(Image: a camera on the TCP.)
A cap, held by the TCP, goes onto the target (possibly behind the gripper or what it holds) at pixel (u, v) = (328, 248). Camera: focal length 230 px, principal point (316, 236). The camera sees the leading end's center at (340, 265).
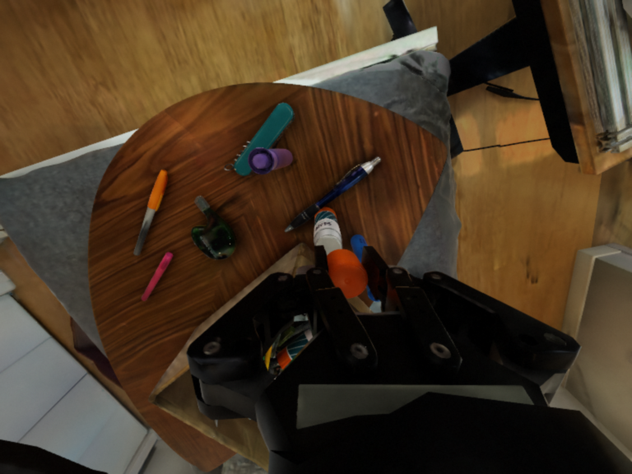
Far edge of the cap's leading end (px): (342, 282)
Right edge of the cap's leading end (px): (359, 263)
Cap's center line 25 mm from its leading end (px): (346, 281)
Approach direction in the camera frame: [0.02, -0.36, 0.93]
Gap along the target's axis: 29.2 mm
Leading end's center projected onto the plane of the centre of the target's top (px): (338, 249)
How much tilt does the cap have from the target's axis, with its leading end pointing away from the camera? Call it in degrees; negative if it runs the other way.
4.0
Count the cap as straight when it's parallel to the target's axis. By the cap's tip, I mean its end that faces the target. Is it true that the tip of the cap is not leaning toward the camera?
Yes
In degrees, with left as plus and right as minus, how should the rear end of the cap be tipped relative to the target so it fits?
+4.6°
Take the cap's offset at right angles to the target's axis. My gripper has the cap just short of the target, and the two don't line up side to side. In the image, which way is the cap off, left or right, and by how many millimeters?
Right, 8.0 mm
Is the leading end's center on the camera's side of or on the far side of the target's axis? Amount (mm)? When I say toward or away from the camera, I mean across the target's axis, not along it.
Far side, 2.1 mm
